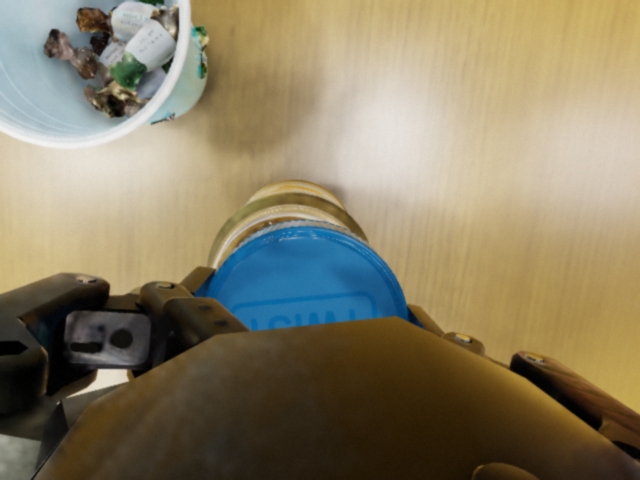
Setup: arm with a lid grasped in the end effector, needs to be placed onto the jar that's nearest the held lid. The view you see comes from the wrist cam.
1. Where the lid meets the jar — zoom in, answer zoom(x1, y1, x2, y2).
zoom(110, 130, 460, 480)
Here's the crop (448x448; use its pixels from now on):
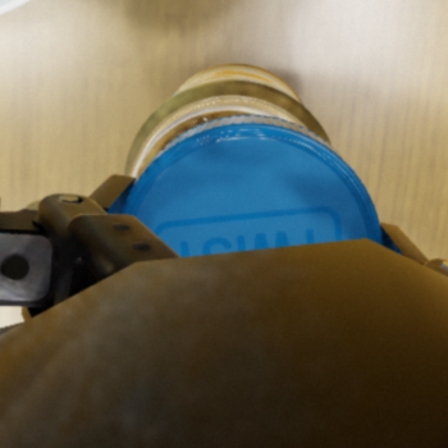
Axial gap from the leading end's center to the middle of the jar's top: 9.7 mm
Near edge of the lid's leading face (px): (252, 114)
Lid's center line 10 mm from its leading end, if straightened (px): (248, 249)
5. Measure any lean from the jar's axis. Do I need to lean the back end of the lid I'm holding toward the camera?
No.
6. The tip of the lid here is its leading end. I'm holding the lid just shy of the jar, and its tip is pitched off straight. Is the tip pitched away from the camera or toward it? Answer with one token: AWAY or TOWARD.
AWAY
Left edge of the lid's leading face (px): (124, 234)
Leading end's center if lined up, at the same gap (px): (230, 218)
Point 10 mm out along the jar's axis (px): (230, 218)
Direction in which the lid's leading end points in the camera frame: [-0.04, -0.13, 0.99]
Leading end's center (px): (248, 237)
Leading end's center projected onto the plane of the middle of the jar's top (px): (248, 226)
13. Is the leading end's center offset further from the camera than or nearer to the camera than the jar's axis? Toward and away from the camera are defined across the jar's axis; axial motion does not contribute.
Further
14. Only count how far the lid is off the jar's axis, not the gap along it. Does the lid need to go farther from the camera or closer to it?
Closer to the camera, by 5.7 mm.
